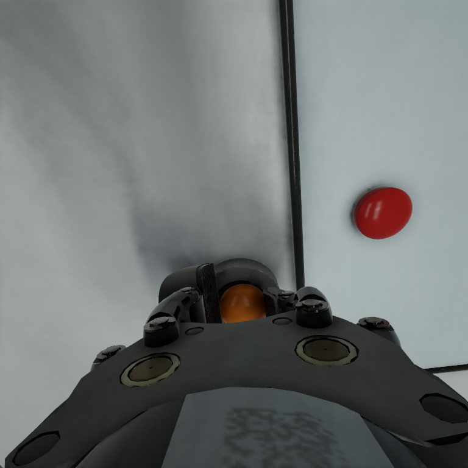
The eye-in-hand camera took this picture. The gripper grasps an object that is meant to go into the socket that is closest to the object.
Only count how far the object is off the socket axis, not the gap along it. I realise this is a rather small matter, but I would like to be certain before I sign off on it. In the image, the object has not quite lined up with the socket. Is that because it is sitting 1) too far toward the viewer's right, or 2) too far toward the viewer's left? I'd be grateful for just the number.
1
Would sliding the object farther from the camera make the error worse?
No
